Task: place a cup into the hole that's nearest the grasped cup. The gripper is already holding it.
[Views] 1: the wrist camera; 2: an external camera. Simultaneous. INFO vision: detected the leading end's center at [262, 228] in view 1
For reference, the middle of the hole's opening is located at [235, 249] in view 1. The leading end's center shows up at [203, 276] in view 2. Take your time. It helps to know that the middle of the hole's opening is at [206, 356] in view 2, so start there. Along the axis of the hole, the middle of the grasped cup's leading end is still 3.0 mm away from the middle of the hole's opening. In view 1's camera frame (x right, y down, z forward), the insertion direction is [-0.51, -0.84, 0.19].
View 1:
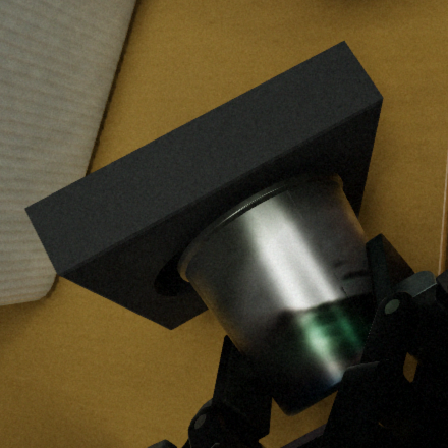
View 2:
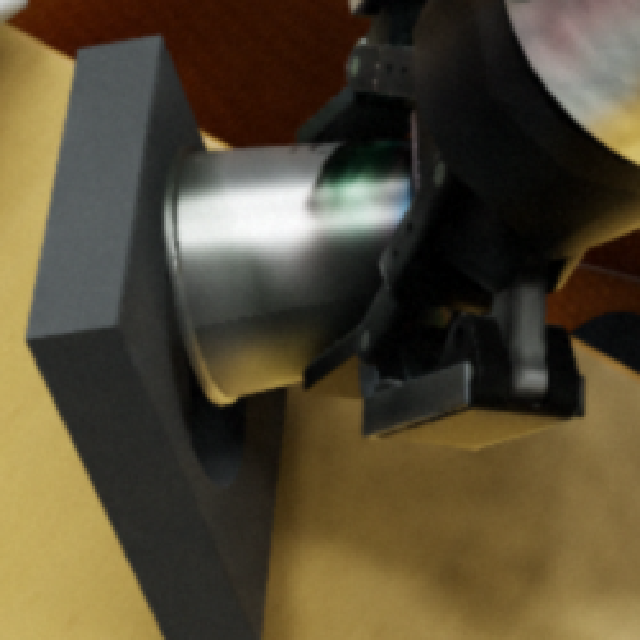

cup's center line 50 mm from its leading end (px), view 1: [333, 344]
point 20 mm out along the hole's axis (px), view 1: [259, 292]
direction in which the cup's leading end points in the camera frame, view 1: [-0.52, -0.83, 0.18]
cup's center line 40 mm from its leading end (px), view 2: [352, 253]
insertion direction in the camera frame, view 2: [-0.96, 0.15, 0.22]
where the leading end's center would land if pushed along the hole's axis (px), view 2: [192, 278]
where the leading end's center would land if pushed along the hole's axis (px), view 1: [257, 221]
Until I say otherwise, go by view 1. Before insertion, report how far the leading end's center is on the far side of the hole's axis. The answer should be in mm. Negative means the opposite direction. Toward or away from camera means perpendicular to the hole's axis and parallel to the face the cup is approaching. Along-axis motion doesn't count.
-17
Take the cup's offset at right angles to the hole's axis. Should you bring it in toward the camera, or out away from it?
Out away from it
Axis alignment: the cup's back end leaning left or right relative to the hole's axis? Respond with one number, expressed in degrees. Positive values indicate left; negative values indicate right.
-1
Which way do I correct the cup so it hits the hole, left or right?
left
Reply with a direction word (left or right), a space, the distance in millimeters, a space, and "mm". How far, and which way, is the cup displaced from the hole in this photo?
right 13 mm
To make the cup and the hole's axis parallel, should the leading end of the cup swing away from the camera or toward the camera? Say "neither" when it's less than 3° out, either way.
neither
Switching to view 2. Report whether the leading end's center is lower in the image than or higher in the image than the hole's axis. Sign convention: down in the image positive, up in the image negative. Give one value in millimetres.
-21
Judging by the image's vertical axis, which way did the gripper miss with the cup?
Up
